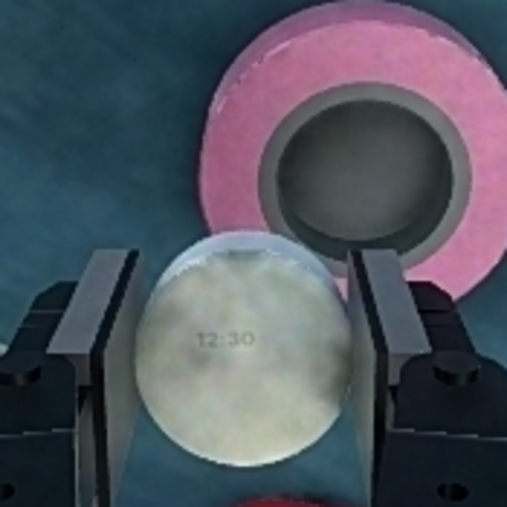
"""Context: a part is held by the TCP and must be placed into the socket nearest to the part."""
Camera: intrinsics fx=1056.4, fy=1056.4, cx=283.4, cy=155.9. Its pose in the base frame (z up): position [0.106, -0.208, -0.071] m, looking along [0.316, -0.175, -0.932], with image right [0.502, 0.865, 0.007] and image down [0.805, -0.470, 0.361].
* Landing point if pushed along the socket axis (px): (251, 227)
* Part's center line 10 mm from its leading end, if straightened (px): (245, 364)
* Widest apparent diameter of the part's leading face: 201 px
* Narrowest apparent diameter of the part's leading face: 196 px
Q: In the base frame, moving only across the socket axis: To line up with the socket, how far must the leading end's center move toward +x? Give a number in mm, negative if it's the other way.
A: 2.9
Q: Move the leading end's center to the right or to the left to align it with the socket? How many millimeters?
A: 21.7 mm right
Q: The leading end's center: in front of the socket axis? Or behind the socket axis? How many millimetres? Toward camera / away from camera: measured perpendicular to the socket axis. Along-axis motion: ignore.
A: 7.3 mm behind
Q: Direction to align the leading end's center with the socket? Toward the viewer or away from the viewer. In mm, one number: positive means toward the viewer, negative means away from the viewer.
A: 7.3
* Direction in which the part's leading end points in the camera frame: [-0.01, -0.09, 1.00]
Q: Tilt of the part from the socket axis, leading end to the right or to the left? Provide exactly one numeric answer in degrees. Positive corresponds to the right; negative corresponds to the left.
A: -1
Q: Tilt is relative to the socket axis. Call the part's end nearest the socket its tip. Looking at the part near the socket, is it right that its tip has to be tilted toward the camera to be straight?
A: Yes
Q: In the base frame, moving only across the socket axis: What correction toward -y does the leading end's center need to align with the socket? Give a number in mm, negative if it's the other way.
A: -22.7
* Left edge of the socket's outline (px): (275, 190)
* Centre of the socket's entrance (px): (364, 184)
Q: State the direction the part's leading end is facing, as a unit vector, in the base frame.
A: [0.24, -0.14, -0.96]
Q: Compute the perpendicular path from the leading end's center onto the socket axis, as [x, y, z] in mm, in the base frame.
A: [2.9, 22.7, 0.0]
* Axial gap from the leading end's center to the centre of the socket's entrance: 37.5 mm
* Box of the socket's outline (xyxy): [276, 100, 453, 263]
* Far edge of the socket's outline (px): (368, 263)
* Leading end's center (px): (246, 329)
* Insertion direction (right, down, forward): [-0.01, -0.36, 0.93]
